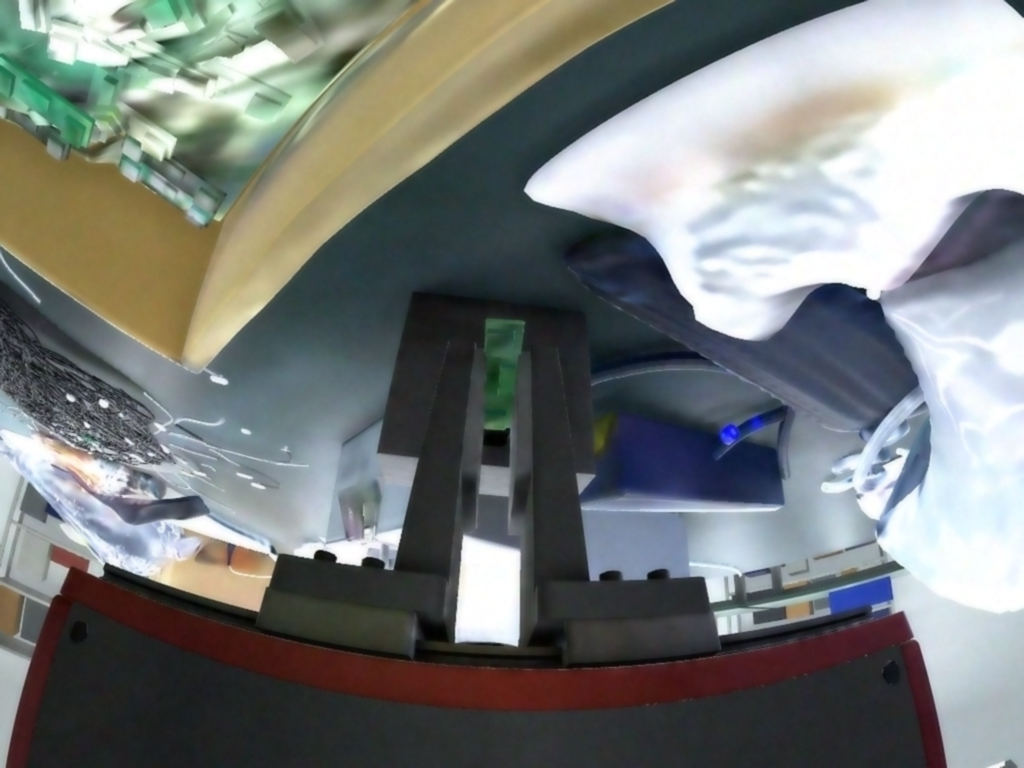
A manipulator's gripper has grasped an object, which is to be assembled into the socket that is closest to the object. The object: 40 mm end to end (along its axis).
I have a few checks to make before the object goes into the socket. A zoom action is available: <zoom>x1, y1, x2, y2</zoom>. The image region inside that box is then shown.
<zoom>420, 340, 580, 500</zoom>
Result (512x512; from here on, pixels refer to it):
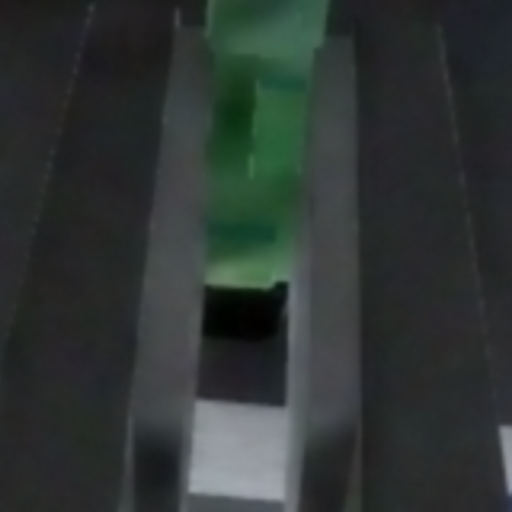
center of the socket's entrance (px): x=234, y=315
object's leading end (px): x=246, y=281
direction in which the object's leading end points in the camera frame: [-0.07, 0.66, 0.75]
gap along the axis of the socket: 14.3 mm
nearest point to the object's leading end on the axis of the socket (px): x=250, y=249
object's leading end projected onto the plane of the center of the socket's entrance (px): x=230, y=345
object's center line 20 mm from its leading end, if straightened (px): x=274, y=168
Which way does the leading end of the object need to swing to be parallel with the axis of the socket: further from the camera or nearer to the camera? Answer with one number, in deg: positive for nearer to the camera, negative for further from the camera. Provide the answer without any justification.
-8.2
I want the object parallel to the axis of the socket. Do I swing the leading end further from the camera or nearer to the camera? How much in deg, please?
8.2° further
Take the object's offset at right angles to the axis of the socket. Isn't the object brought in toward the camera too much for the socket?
Yes
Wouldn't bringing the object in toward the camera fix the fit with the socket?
No
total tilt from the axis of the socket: 9.9°
